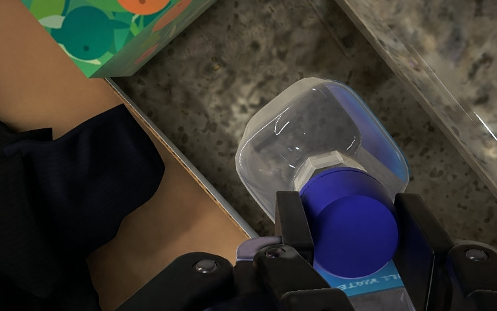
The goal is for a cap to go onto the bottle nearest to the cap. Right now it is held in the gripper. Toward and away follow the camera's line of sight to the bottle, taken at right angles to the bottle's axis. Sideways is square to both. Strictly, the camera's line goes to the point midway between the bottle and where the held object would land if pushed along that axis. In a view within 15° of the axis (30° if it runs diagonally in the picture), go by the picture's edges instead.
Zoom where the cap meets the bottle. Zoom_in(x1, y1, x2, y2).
zoom_in(230, 111, 430, 311)
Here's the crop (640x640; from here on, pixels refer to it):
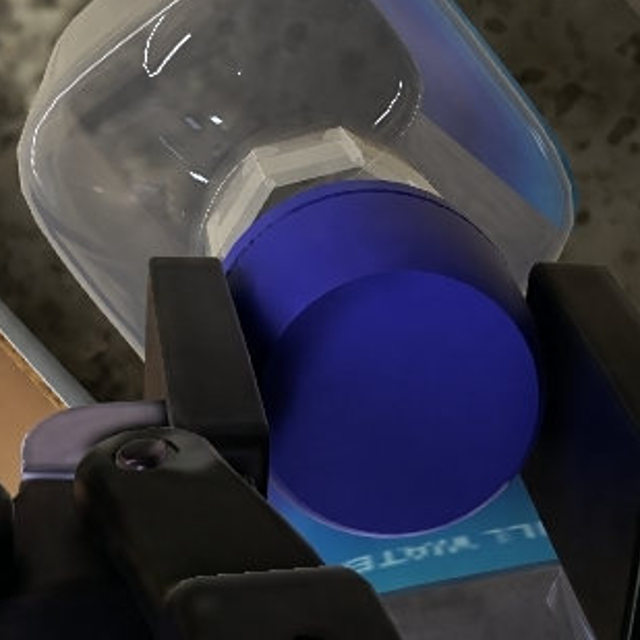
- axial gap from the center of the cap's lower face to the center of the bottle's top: 3.5 mm
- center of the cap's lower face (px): (358, 328)
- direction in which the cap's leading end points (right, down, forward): [0.00, -0.22, 0.98]
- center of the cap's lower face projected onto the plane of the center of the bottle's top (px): (353, 319)
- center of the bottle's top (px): (341, 277)
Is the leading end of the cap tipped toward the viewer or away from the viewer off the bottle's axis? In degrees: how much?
toward, 4°
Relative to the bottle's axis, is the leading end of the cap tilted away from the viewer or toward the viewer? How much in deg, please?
toward, 4°
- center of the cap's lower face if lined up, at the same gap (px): (345, 285)
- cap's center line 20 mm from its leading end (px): (395, 398)
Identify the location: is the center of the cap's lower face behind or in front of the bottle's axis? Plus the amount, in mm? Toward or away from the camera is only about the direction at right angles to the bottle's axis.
behind, 4.5 mm
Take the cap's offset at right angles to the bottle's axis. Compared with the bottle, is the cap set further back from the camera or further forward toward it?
Further back
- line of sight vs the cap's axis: 21°
